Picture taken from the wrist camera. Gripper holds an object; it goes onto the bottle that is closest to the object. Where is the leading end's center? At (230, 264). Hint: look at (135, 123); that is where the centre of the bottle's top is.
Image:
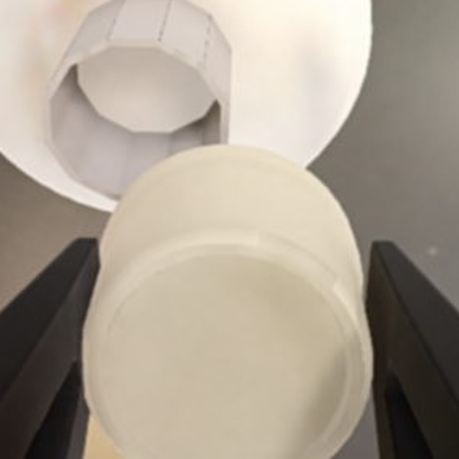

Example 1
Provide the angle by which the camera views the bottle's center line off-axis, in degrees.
32
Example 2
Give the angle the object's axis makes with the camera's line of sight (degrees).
29
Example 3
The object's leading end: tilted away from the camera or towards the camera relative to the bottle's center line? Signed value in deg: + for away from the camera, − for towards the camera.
12
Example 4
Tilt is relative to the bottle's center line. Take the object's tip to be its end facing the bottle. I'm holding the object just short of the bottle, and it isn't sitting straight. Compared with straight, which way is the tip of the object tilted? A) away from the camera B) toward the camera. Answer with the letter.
A
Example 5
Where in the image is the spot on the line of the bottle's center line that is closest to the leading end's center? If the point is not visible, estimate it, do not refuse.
(120, 179)
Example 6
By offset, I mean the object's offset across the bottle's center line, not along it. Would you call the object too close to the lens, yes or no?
No
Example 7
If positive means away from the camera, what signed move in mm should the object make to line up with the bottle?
-13 mm
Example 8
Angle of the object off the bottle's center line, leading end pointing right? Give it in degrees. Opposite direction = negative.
1
